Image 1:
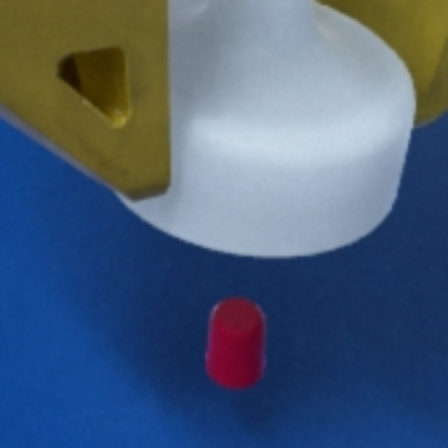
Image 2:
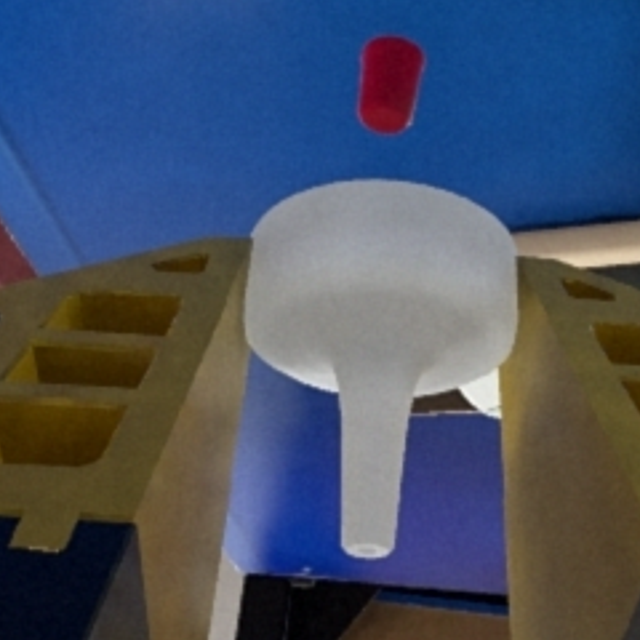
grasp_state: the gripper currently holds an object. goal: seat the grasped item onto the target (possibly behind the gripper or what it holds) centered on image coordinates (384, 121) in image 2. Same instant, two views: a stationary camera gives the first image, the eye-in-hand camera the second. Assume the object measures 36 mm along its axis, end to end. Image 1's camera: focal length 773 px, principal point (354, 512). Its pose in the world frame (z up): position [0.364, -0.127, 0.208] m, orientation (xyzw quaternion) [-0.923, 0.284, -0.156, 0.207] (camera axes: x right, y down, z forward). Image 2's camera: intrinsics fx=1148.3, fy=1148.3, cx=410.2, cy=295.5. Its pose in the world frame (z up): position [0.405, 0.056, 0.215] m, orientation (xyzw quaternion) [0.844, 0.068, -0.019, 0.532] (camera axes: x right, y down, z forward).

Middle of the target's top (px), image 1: (238, 314)
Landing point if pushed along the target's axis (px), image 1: (244, 298)
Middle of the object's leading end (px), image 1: (252, 163)
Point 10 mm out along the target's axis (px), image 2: (375, 187)
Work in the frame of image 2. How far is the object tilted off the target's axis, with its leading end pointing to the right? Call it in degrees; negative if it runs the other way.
-3.6
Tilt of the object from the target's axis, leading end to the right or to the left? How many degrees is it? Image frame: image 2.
Left, 3.6 degrees
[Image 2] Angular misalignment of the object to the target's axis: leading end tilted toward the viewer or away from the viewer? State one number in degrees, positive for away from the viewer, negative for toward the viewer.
5.0
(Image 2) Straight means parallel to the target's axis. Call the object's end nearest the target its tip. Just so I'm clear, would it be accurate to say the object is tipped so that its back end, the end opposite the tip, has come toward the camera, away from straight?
Yes
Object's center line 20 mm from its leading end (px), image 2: (375, 410)
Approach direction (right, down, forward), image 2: [0.10, -0.90, 0.43]
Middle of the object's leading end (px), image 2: (383, 258)
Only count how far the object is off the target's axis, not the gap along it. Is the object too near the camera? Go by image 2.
Yes
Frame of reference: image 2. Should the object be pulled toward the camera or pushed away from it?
pushed
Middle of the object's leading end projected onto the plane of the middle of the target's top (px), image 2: (402, 115)
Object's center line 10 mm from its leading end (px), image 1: (258, 69)
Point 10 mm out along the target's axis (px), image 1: (241, 256)
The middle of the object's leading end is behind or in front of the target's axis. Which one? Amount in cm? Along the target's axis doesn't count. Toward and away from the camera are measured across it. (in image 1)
Behind, 0.29 cm
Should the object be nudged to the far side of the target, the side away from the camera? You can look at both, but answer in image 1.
No
